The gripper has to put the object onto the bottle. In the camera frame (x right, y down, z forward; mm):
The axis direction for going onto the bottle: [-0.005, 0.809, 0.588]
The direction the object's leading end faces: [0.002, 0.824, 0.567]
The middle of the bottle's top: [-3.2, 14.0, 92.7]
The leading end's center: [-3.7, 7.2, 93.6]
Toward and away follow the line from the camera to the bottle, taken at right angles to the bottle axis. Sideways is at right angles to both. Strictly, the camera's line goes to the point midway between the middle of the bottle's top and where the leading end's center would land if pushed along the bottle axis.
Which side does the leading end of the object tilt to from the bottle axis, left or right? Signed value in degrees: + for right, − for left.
0

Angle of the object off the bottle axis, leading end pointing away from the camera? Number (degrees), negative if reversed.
-2

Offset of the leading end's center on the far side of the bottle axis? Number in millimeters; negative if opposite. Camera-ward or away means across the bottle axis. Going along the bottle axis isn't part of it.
5
